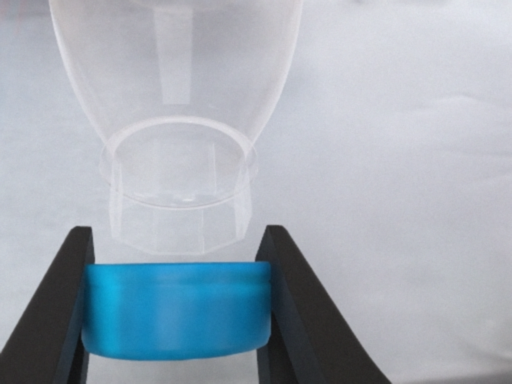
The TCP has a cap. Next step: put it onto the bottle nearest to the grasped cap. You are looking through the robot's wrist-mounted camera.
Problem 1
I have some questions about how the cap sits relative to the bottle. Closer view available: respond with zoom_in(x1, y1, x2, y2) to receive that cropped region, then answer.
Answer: zoom_in(10, 80, 290, 360)
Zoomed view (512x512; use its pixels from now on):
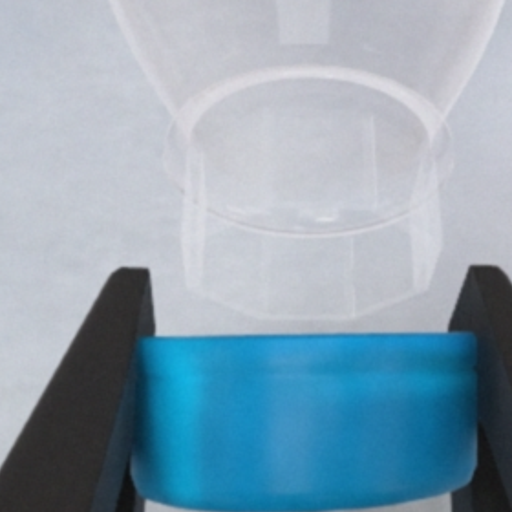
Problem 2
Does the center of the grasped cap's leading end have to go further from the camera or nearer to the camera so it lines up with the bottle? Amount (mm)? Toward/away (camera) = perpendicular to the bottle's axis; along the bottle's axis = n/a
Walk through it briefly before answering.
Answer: Leading end at (309, 334), bottle at (312, 267)
Gap along the axis ≈ 7.5 mm
Pushed straight on, it lands at (309, 266)
Its miss has a component of 0.3 px nearer to the camera
Scale that way ≈ 4.63 px/mm
Offset = 0.3 / 4.63 = 0.1 mm
Answer: 0.1 mm further
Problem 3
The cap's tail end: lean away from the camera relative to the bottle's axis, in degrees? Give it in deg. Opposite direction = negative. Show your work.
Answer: If it were straight, the cap would be seen about 66° from end-on
It's seen about 90° from end-on
Its tail end leans 90 - 66 = 24° further from the camera, so its leading end points nearer to the camera
Answer: 24
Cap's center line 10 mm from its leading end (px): (308, 439)
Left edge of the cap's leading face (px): (135, 337)
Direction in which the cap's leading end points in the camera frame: [-0.02, -0.99, 0.14]
